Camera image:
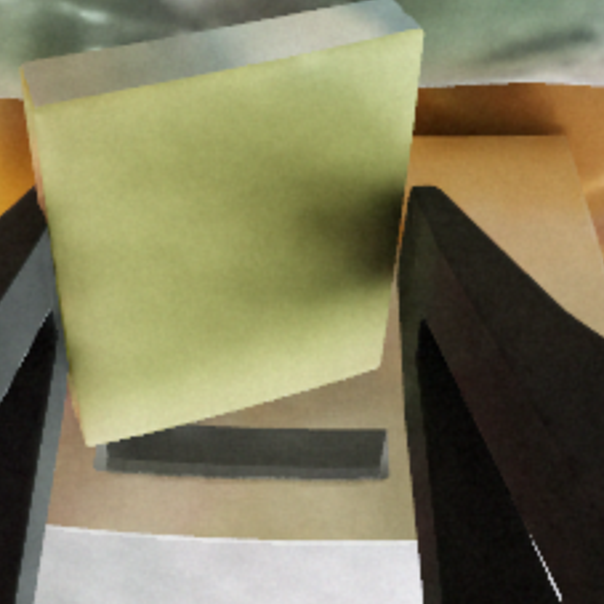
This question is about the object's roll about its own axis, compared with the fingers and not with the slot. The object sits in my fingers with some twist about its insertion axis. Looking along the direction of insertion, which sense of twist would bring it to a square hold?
Clockwise
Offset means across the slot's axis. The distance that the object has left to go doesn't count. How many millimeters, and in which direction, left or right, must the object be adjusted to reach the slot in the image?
1.6 mm, right
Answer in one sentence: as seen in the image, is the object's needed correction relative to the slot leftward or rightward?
Its needed correction is rightward.
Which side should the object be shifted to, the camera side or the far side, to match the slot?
The far side, 0.8 mm.
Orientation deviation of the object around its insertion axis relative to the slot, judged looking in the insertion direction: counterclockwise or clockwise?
counterclockwise
